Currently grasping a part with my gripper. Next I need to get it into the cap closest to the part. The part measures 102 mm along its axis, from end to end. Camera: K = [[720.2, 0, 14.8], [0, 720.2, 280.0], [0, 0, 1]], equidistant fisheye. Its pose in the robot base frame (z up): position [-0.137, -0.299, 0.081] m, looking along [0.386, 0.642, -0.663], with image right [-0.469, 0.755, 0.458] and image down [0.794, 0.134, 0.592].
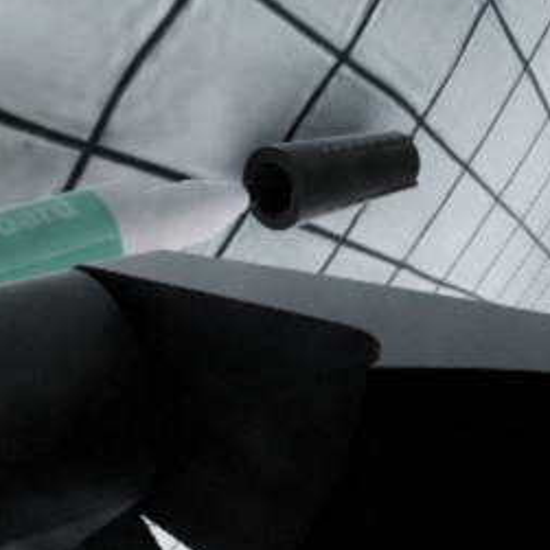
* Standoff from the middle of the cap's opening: 9.1 mm

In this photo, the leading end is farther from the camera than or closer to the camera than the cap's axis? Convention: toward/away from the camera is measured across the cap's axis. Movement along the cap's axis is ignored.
Closer

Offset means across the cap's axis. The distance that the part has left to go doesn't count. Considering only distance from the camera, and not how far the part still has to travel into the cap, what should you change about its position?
Move it farther from the camera
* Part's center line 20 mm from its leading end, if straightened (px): (160, 214)

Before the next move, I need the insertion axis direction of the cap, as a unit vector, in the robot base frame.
[-0.44, 0.90, 0.00]
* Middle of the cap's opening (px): (271, 189)

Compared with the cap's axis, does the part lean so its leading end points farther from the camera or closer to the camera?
Farther

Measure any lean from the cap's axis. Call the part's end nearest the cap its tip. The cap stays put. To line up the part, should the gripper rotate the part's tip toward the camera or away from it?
Rotate the tip 3° toward the camera.
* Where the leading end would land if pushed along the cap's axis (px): (286, 185)

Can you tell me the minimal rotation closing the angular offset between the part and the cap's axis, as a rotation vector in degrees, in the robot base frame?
[3, 2, 0]
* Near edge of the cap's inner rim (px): (290, 184)
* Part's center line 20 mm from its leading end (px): (165, 219)
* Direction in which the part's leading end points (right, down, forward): [0.85, -0.27, 0.45]

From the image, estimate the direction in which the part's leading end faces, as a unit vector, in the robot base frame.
[-0.44, 0.89, -0.06]

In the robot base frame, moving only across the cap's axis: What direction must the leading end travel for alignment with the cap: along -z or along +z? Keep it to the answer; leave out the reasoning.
-z

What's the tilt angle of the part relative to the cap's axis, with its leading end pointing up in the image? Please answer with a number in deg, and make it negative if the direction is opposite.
+2

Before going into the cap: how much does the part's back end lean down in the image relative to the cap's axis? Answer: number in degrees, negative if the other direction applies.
+2
